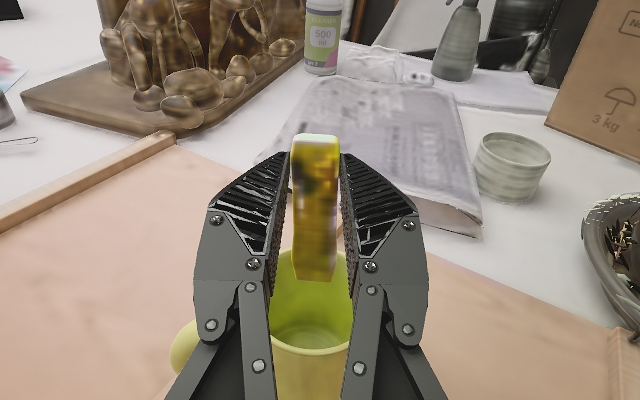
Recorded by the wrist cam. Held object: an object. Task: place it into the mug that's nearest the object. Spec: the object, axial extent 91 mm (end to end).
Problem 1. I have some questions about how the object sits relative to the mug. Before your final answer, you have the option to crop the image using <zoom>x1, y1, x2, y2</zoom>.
<zoom>200, 120, 480, 400</zoom>
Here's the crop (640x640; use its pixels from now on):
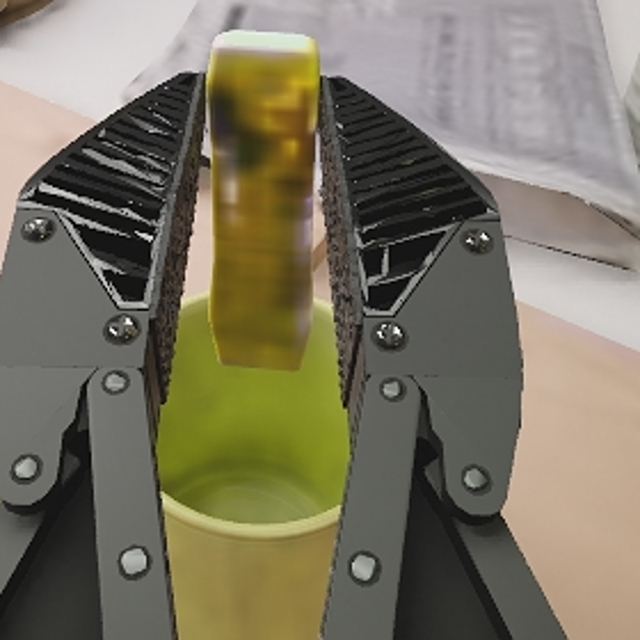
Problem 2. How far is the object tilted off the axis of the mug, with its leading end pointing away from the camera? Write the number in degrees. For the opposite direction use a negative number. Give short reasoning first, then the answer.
If it were straight, the object would be seen about 40° from end-on
It's seen about 44° from end-on
Its tail end leans 44 - 40 = 4° away from the camera, so its leading end points toward the camera
Answer: -4
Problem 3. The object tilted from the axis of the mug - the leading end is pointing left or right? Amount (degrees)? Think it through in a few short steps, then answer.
Leading end at (260, 359)
50 mm back along its center line: (261, 208)
If it were straight, that would be at (273, 217)
The difference has a component of 12.4 px left
At about 4.34 px/mm, that's 12.4 / 4.34 = 2.9 mm
Its tail end leans asin(2.9 / 50) = 3° that way, so its leading end points right
Answer: right, 3°
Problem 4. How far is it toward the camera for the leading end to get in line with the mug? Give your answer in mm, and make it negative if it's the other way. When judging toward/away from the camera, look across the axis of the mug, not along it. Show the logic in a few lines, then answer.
Leading end at (260, 359), mug at (258, 392)
Gap along the axis ≈ 2.4 mm
Pushed straight in, it lands at (260, 365)
Its miss has a component of 27.2 px away from the camera
Scale that way ≈ 3.05 px/mm
Offset = 27.2 / 3.05 = 8.9 mm
Answer: 8.9
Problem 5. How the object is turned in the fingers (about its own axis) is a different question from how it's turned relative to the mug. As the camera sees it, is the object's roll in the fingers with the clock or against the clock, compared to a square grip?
with the clock
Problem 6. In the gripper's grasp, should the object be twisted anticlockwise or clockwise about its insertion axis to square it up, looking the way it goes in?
Anticlockwise
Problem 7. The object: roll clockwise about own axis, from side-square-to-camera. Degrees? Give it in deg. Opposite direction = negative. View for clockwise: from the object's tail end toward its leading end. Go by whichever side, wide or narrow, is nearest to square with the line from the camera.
6
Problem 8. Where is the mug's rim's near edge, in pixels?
(247, 523)
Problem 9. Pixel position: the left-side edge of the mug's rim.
(118, 380)
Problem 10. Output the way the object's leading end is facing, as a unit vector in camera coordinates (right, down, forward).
[-0.01, 0.82, 0.57]
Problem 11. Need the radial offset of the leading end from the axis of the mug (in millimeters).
8.9 mm
